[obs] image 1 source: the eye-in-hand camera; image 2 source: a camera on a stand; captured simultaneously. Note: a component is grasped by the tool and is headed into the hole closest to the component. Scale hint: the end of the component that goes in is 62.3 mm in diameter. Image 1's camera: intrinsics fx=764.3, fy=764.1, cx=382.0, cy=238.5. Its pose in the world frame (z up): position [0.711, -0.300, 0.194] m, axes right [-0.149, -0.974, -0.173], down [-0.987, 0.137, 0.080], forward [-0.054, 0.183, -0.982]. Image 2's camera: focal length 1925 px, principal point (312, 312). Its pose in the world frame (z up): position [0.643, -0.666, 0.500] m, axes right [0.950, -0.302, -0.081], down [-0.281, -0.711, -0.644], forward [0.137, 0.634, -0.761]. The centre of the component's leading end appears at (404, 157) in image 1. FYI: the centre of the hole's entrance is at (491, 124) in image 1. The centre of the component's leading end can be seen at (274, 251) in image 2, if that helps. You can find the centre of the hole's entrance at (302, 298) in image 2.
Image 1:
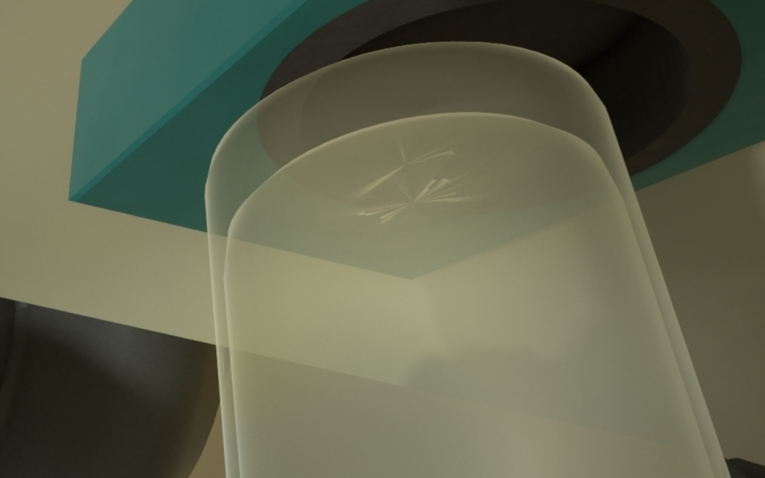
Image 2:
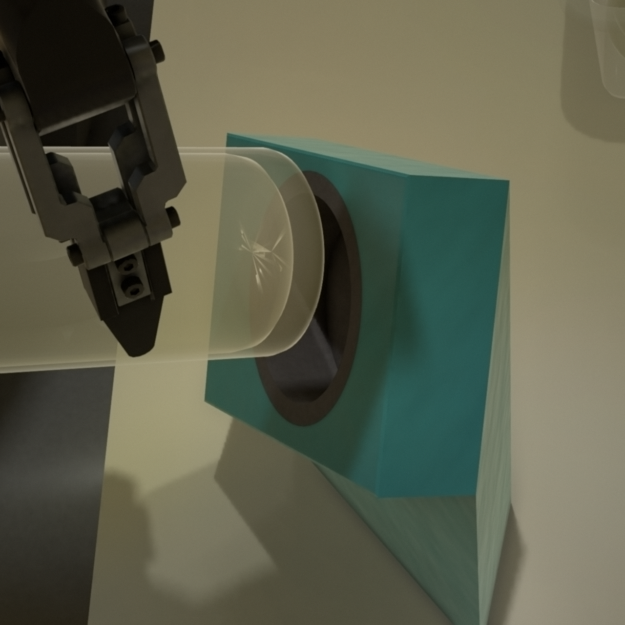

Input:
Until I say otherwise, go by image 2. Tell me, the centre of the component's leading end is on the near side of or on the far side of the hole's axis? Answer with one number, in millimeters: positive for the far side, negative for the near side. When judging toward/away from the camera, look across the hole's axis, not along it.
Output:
6

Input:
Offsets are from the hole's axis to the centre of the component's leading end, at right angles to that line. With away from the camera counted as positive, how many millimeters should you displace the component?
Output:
-6 mm

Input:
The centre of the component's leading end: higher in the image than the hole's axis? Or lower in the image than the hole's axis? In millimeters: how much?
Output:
14 mm higher

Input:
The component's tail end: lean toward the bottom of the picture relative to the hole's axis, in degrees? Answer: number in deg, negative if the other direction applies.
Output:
3

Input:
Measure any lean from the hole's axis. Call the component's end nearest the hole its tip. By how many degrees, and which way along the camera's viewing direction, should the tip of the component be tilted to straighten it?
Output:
6° toward the camera
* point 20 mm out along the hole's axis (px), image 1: (506, 236)
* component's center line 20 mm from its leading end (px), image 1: (427, 273)
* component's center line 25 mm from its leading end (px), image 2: (201, 253)
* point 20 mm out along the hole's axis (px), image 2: (241, 297)
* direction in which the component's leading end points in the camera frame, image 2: [0.85, -0.04, 0.53]
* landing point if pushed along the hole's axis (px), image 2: (294, 252)
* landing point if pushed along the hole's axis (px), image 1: (401, 122)

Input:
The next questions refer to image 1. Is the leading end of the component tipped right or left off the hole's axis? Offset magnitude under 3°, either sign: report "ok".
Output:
left

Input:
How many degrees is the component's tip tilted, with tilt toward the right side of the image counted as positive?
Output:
-6°
